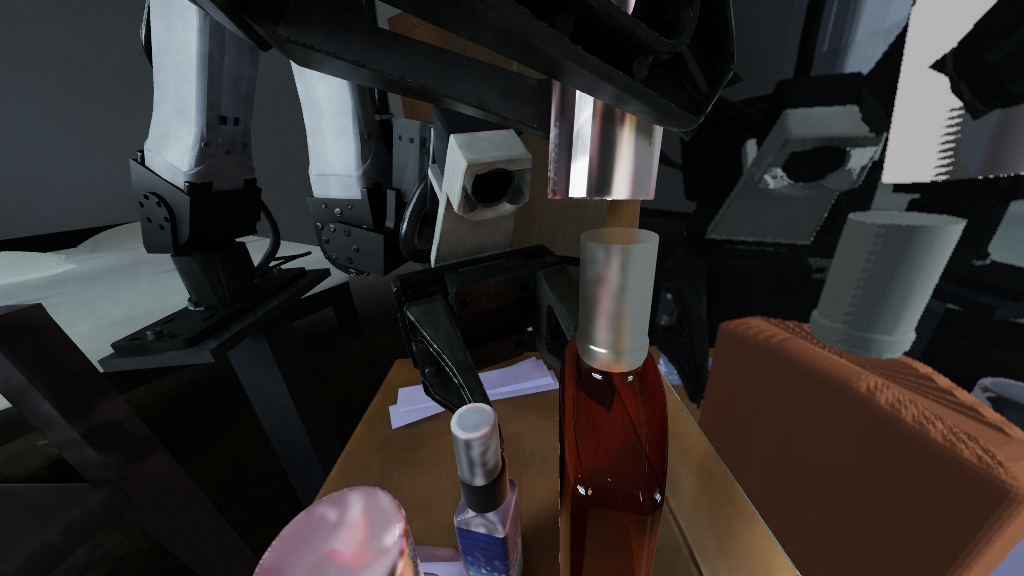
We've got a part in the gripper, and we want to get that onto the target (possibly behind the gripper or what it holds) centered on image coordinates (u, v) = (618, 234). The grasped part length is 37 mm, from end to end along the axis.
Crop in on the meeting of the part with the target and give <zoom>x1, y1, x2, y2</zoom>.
<zoom>510, 60, 770, 320</zoom>
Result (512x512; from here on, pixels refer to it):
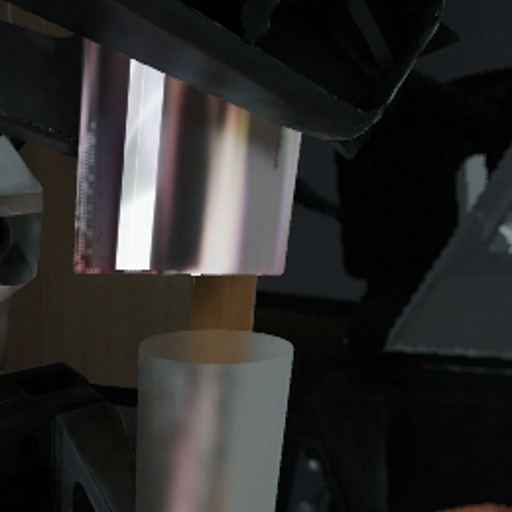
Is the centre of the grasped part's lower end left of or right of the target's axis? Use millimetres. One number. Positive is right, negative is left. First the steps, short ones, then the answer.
Lower end at [174, 273], target at [213, 344]
Gap along the axis ≈ 9.1 mm
Pushed straight on, it lands at [171, 352]
Its miss has a component of 41.6 px left
Scale that way ≈ 8.61 px/mm
Offset = 41.6 / 8.61 = 4.8 mm
So: -4.8
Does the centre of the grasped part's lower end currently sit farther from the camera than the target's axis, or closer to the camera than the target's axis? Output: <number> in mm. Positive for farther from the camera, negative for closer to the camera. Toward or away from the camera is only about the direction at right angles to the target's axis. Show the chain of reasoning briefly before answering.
Lower end at [174, 273], target at [213, 344]
Gap along the axis ≈ 9.1 mm
Pushed straight on, it lands at [171, 352]
Its miss has a component of 8.3 px closer to the camera
Scale that way ≈ 2.05 px/mm
Offset = 8.3 / 2.05 = 4.0 mm
So: -4.0
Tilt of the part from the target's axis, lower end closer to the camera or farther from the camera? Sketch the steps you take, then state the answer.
If it were straight, the part would be seen about 82° from end-on
It's seen about 90° from end-on
Its rear end leans 90 - 82 = 8° farther from the camera, so its lower end points closer to the camera
So: Closer
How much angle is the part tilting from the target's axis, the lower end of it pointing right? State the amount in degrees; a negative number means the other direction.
-2
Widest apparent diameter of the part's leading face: 209 px
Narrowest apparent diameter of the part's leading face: 2 px
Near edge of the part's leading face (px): [170, 273]
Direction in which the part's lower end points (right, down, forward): [-0.01, 0.96, 0.27]
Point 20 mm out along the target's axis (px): [225, 166]
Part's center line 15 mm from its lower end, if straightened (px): [180, 125]
